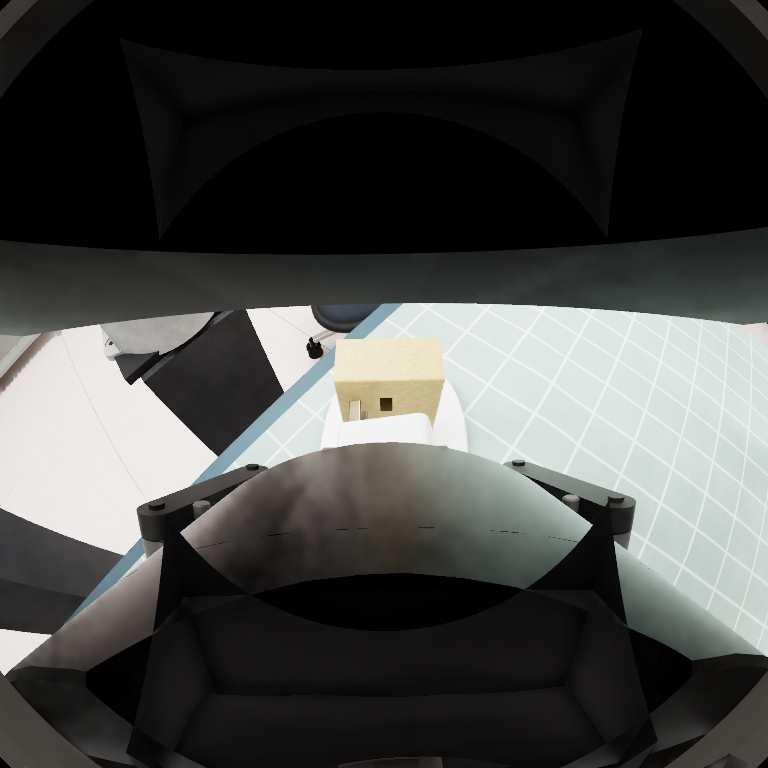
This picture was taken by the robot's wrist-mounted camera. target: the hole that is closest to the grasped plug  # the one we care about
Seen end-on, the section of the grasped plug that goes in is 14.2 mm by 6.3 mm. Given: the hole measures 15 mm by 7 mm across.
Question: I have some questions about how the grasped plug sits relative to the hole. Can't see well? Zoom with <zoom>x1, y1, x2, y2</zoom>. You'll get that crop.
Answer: <zoom>310, 360, 420, 470</zoom>
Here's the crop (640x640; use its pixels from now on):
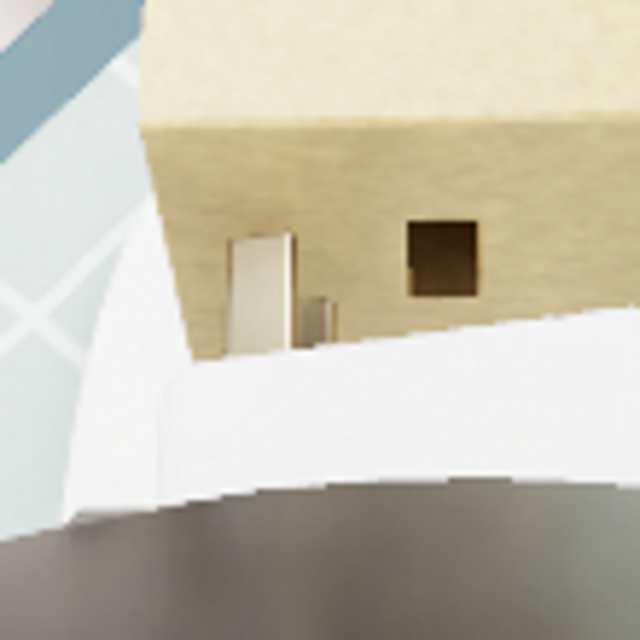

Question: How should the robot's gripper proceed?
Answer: Twist the grasped plug 13 degrees clockwise, as seen from its rear end. Shift the grasped plug 15 mm right and 4 mm to the far side. Then guide it straight in.

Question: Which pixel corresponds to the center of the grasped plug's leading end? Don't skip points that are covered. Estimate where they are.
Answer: (283, 271)

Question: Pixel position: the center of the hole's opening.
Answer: (444, 259)

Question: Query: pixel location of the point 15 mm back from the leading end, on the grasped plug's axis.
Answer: (280, 416)

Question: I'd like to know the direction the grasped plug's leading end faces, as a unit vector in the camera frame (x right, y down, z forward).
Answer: [-0.02, -0.83, 0.55]

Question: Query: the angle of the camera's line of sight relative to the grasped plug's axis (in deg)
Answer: 60 degrees

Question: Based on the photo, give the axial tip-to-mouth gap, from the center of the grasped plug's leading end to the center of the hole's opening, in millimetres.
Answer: 4 mm

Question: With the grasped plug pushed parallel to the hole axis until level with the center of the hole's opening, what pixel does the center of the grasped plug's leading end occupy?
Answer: (283, 236)

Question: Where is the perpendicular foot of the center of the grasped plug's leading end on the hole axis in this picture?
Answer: (445, 294)

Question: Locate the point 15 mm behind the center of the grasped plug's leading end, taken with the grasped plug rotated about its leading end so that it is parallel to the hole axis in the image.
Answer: (280, 416)
